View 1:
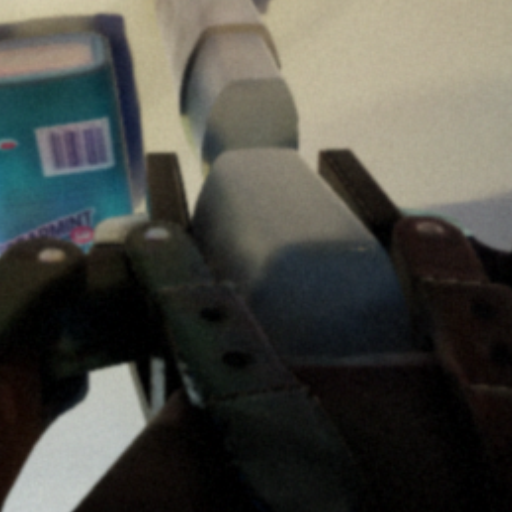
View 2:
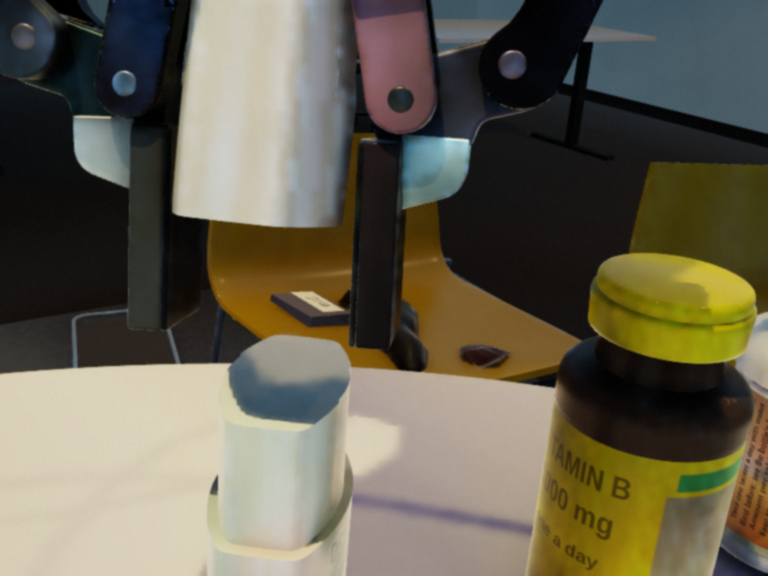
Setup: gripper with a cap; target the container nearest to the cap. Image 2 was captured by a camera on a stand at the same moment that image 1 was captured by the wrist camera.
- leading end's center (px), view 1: [255, 250]
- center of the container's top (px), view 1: [250, 149]
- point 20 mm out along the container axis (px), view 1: [268, 198]
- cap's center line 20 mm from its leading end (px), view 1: [280, 299]
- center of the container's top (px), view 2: [288, 376]
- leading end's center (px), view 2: [260, 217]
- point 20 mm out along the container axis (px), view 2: [291, 283]
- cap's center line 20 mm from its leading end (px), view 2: [271, 106]
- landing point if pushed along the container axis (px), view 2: [256, 380]
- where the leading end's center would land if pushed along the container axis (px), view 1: [227, 159]

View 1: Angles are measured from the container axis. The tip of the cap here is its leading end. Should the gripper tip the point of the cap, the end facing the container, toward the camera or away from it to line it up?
Toward the camera

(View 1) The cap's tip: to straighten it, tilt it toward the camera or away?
Toward, by 15°.

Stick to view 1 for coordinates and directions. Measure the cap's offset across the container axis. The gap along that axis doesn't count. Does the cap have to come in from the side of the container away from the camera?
Yes

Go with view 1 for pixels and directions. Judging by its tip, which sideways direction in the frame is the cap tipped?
Left

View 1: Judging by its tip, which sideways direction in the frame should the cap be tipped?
Right

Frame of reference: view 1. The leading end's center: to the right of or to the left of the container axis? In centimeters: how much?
0.62 cm left
